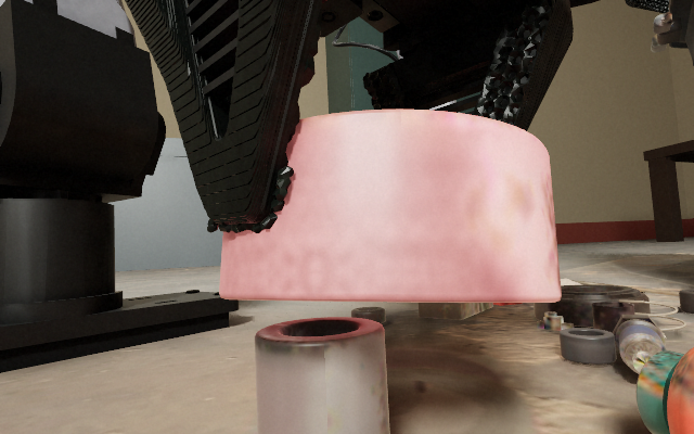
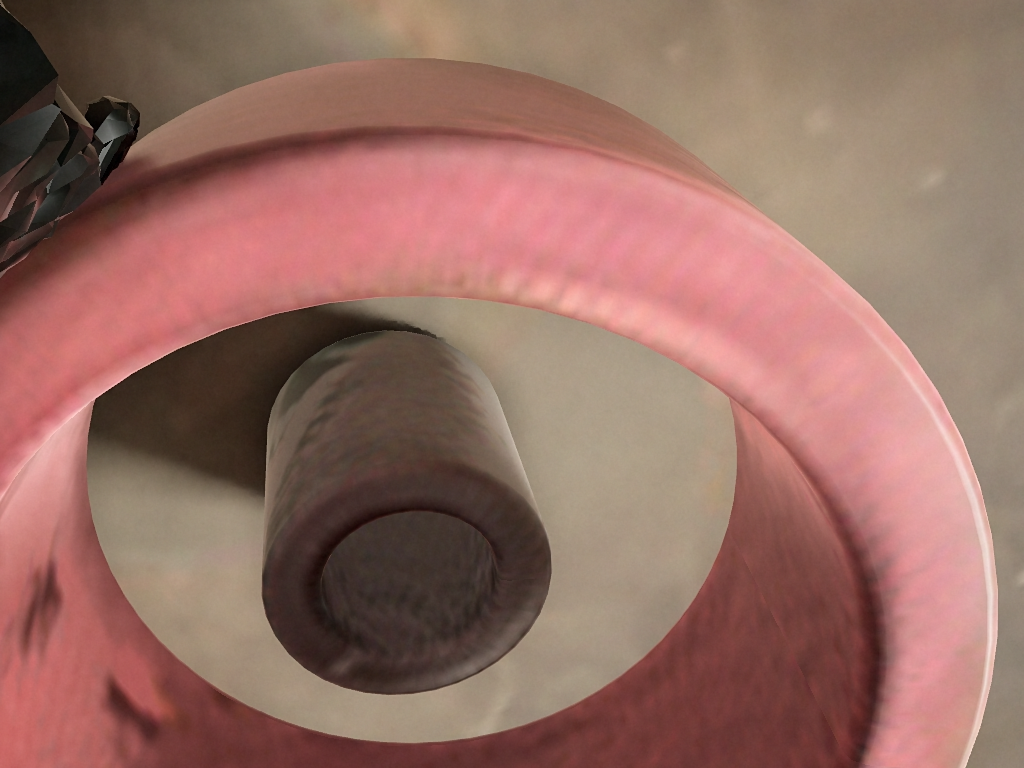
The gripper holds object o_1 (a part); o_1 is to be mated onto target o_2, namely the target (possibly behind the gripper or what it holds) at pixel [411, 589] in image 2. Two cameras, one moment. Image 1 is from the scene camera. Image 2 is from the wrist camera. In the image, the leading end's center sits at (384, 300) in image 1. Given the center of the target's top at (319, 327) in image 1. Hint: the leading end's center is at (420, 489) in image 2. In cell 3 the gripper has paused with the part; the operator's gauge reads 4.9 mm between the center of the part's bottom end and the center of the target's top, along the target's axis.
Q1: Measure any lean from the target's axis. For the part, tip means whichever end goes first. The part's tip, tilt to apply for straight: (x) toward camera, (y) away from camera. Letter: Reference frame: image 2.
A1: x
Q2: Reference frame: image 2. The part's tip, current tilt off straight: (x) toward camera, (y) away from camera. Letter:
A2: y
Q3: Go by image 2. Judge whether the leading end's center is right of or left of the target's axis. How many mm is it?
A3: Right, 2.3 mm
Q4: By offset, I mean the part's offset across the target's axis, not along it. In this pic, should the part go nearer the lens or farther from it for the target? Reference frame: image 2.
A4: Farther
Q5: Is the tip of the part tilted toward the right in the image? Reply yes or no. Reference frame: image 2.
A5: yes
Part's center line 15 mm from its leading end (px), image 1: (383, 233)
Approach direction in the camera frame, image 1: [0.05, 1.00, -0.08]
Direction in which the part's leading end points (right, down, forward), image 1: [-0.01, 0.98, -0.19]
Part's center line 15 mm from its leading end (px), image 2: (420, 594)
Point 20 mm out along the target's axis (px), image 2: (437, 752)
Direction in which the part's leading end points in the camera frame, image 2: [-0.08, -0.40, 0.91]
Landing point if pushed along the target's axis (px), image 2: (414, 459)
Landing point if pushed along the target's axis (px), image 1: (385, 322)
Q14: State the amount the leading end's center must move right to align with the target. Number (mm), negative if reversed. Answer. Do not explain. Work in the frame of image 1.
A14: -14.3
